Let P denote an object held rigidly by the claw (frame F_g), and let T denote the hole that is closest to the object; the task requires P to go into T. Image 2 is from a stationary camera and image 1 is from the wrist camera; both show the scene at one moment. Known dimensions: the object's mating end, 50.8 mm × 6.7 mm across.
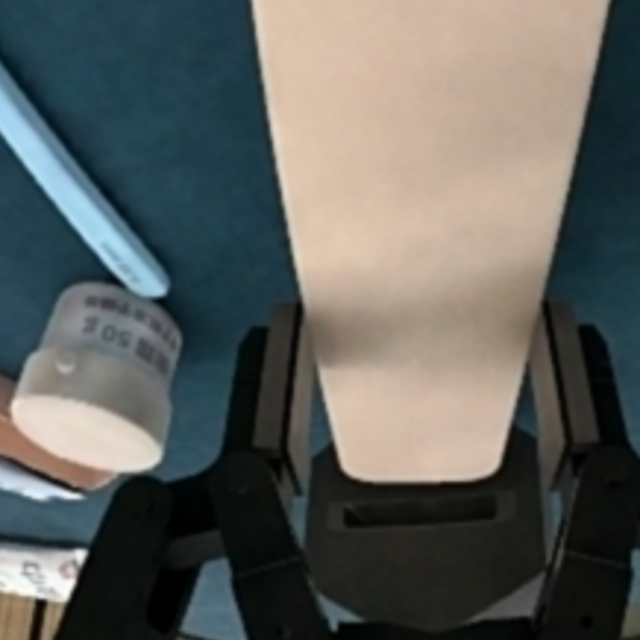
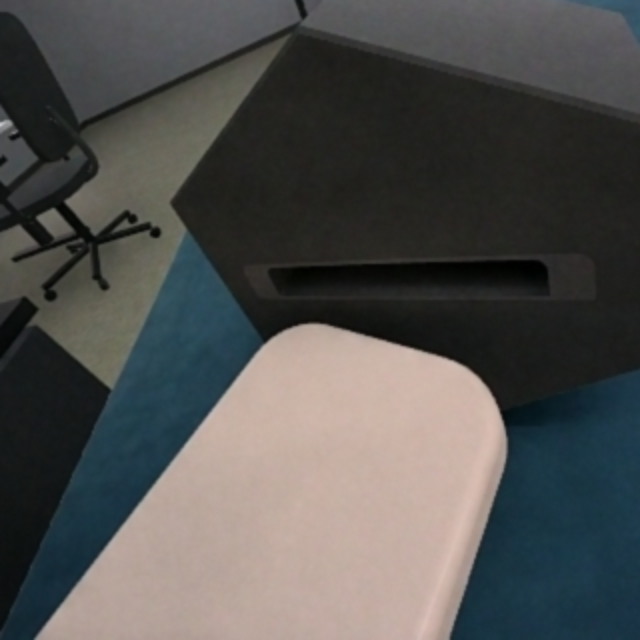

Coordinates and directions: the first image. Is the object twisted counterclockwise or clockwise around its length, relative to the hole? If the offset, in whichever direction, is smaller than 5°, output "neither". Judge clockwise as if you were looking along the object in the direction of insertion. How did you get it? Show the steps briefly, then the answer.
Across its leading end, its midline runs from (363, 474) to (476, 473)
Matched to the hole, that would run from (363, 472) to (477, 475)
So it's rolled about 2° counterclockwise
=> neither
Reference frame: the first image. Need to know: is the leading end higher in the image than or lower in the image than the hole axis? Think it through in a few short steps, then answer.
Leading end at (420, 474), hole at (418, 513)
Gap along the axis ≈ 7.1 mm
Pushed straight in, it lands at (425, 482)
Its miss has a component of 30.4 px up in the image
Scale that way ≈ 2.72 px/mm
Offset = 30.4 / 2.72 = 11.2 mm
=> Higher
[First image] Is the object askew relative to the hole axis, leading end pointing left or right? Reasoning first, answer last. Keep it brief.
Leading end at (420, 474)
50 mm back along its center line: (420, 407)
If it were straight, that would be at (372, 405)
The difference has a component of 46.5 px right
At about 3.53 px/mm, that's 46.5 / 3.53 = 13.2 mm
Its tail end leans asin(13.2 / 50) = 15° that way, so its leading end points left
=> Left
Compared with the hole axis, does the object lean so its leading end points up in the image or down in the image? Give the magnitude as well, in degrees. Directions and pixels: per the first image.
1° up
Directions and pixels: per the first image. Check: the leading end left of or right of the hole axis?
Right
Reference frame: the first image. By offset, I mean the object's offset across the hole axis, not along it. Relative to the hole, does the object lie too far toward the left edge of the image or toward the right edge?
It lies too far toward the right edge.
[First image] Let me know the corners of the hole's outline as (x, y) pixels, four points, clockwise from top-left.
(344, 504), (496, 494), (497, 519), (342, 529)
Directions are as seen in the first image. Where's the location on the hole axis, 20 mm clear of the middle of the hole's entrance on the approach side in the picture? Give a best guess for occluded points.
(401, 492)
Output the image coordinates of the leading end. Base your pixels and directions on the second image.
(384, 345)
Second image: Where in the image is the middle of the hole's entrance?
(388, 280)
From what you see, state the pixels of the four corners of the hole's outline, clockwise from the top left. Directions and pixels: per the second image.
(263, 267), (547, 257), (550, 296), (280, 295)
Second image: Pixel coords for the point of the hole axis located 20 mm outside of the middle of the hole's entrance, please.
(365, 371)
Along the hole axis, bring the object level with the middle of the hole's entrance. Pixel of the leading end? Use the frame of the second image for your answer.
(390, 317)
